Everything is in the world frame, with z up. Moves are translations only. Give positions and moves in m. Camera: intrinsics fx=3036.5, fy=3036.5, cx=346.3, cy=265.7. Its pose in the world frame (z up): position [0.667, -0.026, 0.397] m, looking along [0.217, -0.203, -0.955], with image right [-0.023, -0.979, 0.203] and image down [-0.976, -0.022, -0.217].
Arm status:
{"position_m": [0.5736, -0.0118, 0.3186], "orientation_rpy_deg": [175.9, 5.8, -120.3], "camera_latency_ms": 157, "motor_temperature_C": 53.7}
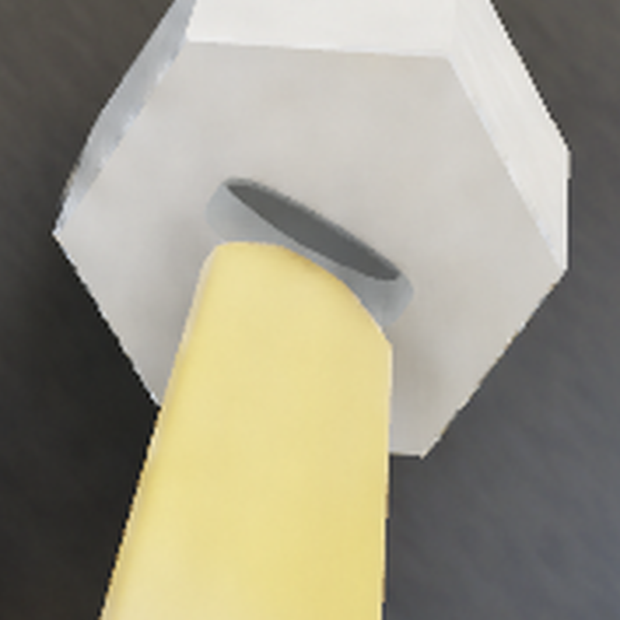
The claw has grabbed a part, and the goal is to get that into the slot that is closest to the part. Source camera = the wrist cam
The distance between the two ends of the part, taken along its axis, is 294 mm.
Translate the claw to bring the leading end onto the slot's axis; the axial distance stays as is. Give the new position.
[0.5750, -0.0120, 0.3198]
